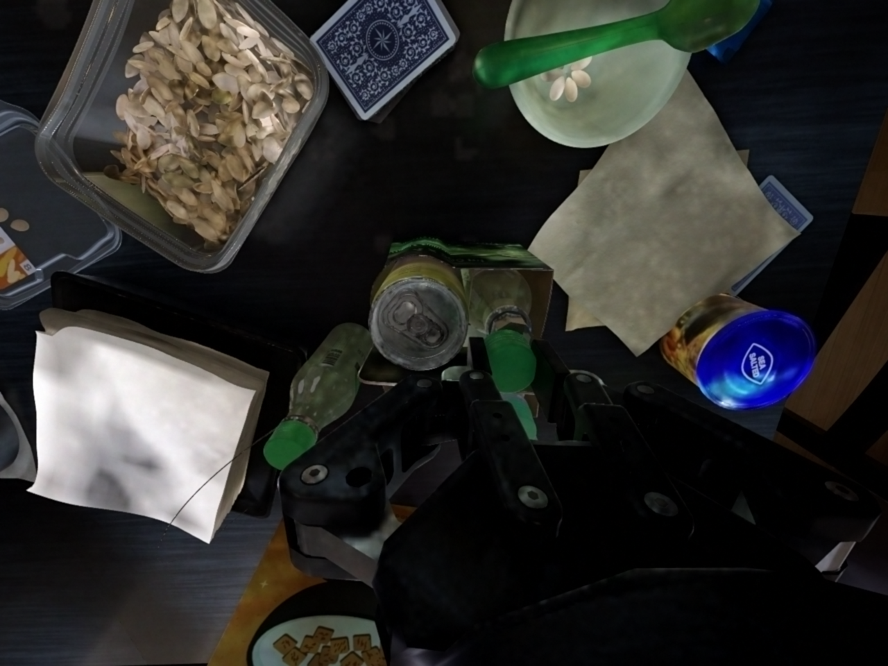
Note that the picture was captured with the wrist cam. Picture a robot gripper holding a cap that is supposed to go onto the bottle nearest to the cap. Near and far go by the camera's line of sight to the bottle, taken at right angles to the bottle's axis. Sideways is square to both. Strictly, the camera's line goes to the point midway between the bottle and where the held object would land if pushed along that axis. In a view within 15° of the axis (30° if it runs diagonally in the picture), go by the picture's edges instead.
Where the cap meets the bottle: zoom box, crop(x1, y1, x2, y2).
crop(440, 290, 560, 410)
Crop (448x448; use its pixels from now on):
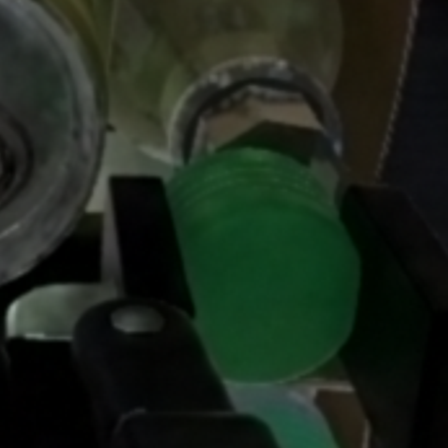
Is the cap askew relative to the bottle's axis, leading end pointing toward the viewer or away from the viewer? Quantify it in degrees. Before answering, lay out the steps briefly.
Leading end at [237, 234]
10 mm back along its center line: [249, 268]
If it were straight, that would be at [248, 268]
The difference has a component of 0.4 px away from the viewer
At about 7.13 px/mm, that's 0.4 / 7.13 = 0.1 mm
Its back end leans asin(0.1 / 10) = 1° that way, so its leading end points toward the viewer
Answer: Toward, 1 degree
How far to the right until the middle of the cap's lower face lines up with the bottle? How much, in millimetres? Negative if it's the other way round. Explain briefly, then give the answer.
Leading end at [237, 234], bottle at [275, 188]
Gap along the axis ≈ 9.7 mm
Pushed straight on, it lands at [226, 204]
Its miss has a component of 51.0 px to the left
Scale that way ≈ 7.32 px/mm
Offset = 51.0 / 7.32 = 7.0 mm
Answer: +7.0
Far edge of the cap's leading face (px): [268, 312]
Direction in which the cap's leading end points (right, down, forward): [0.00, -0.38, 0.93]
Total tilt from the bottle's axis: 0 degrees
